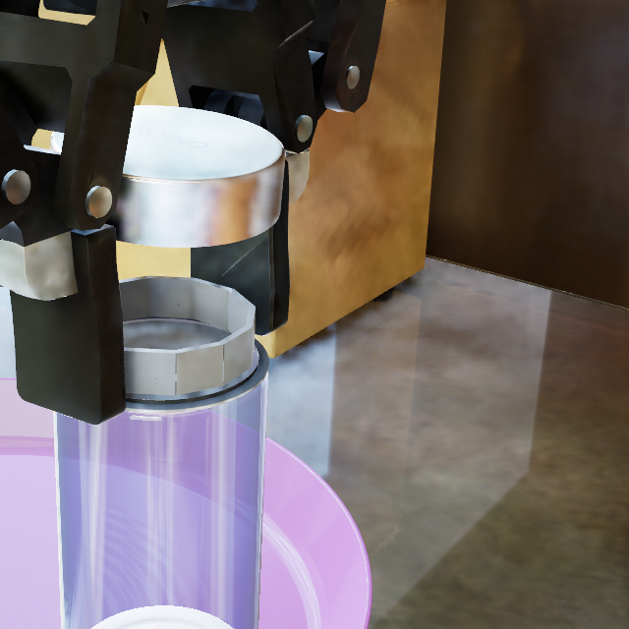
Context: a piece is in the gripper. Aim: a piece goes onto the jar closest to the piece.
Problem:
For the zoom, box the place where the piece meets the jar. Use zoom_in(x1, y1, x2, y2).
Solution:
zoom_in(0, 70, 370, 440)
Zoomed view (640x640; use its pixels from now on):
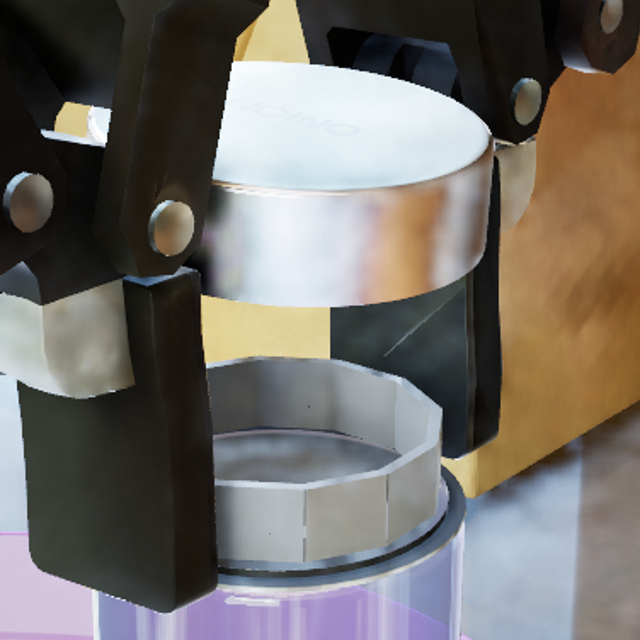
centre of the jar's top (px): x=279, y=418
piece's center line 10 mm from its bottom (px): x=292, y=143
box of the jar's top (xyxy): [112, 355, 442, 488]
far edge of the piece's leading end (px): x=288, y=163
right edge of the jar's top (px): x=444, y=418
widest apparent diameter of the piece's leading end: 399 px
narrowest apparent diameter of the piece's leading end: 144 px
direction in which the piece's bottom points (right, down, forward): [-0.10, 0.90, 0.43]
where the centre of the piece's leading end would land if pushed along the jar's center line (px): x=286, y=418
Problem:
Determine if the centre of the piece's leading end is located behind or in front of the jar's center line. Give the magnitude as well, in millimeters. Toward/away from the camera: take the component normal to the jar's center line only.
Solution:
in front, 0.2 mm
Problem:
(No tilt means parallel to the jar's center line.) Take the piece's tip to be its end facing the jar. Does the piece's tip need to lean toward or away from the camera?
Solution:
It needs to lean toward the camera.
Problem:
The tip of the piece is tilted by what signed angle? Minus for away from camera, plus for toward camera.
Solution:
-2°
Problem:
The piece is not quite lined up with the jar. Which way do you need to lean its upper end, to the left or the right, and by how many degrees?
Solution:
To the left, 3°
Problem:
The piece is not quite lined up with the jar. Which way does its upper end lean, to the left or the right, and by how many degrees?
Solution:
To the right, 3°
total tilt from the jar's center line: 3°
